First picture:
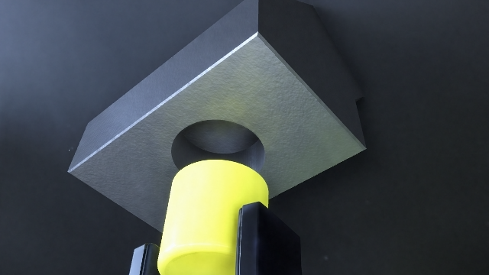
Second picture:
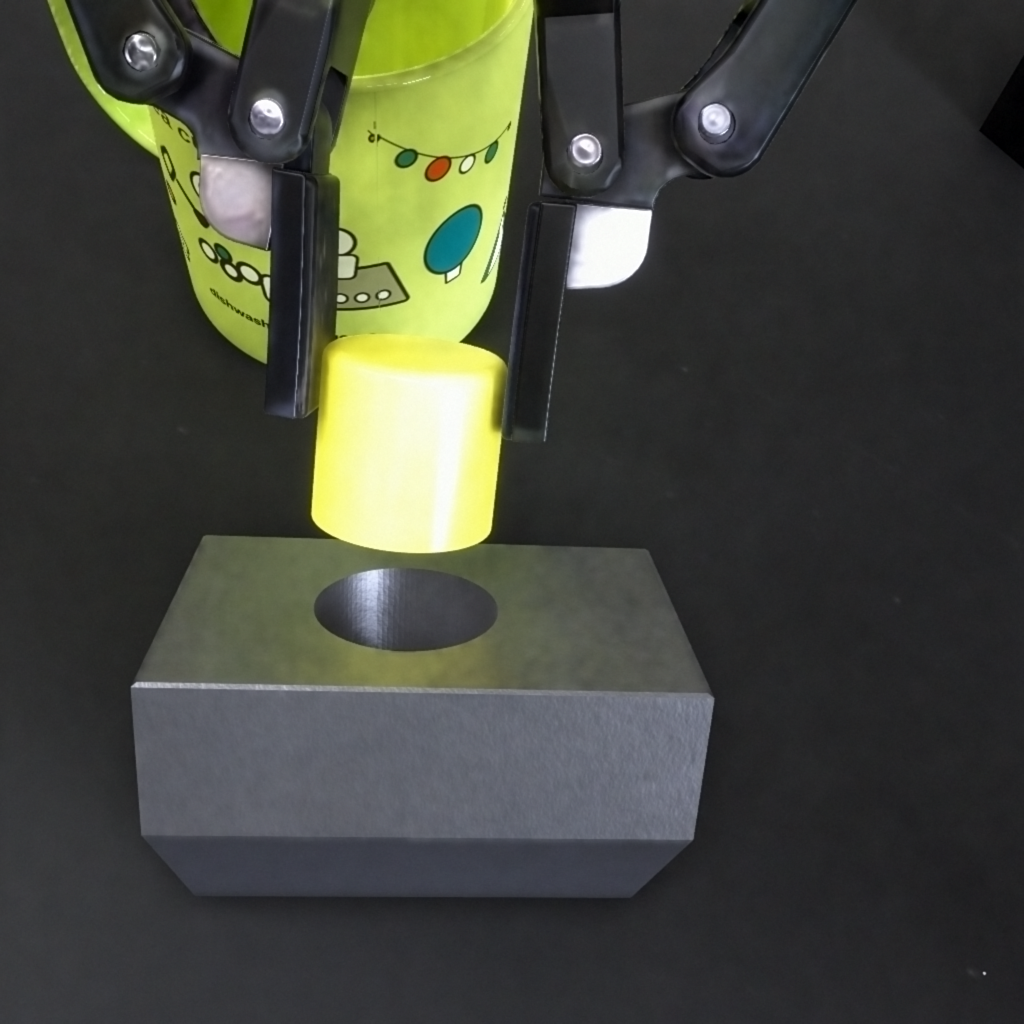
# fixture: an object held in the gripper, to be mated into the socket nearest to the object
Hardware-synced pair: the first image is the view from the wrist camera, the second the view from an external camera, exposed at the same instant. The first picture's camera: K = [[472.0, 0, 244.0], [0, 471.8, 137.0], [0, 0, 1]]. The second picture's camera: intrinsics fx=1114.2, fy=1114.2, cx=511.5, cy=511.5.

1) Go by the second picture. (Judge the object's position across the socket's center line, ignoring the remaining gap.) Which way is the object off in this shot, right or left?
It's off to the left.
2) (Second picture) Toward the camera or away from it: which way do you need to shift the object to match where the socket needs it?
Toward
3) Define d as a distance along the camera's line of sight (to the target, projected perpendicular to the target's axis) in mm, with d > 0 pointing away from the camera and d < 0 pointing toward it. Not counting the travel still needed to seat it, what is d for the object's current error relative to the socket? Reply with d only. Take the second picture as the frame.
1.3
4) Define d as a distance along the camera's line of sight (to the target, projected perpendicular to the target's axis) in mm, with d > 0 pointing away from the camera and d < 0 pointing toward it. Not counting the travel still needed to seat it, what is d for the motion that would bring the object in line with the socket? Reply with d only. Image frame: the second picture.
-1.3
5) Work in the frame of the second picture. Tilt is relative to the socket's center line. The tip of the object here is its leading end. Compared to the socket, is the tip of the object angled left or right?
Left.
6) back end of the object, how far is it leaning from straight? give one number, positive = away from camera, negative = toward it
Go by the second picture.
+2°
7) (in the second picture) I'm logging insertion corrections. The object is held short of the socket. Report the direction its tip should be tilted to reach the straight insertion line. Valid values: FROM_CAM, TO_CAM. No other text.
FROM_CAM
